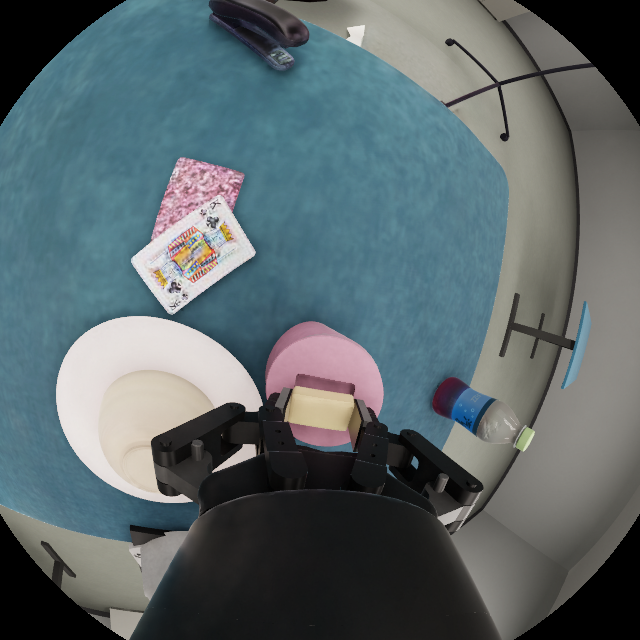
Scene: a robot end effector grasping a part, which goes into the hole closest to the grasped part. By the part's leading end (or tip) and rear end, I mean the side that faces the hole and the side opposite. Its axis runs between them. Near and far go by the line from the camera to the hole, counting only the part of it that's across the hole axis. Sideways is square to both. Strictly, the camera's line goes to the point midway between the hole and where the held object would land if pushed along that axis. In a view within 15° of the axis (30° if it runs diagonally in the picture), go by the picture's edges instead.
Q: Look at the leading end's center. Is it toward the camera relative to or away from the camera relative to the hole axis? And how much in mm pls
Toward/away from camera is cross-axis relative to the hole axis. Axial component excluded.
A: Away, 3 mm
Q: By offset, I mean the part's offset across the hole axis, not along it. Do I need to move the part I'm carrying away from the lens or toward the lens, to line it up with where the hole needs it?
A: I need to move it toward the lens.
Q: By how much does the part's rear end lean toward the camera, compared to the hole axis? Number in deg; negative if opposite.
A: -9
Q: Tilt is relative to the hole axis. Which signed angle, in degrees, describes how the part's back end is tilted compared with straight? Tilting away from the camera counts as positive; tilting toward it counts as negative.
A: +9°
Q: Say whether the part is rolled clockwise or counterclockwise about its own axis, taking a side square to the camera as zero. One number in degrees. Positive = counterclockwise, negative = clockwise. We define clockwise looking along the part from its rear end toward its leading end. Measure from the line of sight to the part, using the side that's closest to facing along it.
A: -6
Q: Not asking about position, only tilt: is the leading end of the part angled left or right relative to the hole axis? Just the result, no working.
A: Left
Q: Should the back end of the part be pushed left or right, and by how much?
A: Left, 10°
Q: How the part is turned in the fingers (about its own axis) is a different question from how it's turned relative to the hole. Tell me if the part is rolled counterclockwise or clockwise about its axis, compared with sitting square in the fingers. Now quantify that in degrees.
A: 0°
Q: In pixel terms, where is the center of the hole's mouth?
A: [322, 395]
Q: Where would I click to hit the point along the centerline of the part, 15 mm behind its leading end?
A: [320, 415]
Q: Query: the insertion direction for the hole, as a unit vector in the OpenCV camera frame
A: [0.15, -0.05, 0.99]
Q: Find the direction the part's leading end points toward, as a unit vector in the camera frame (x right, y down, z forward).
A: [0.04, -0.25, 0.97]
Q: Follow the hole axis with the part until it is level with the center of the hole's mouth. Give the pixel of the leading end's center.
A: [322, 398]
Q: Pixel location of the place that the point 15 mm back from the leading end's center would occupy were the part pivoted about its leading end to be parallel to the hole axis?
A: [317, 411]
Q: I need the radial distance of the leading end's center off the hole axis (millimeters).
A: 3 mm
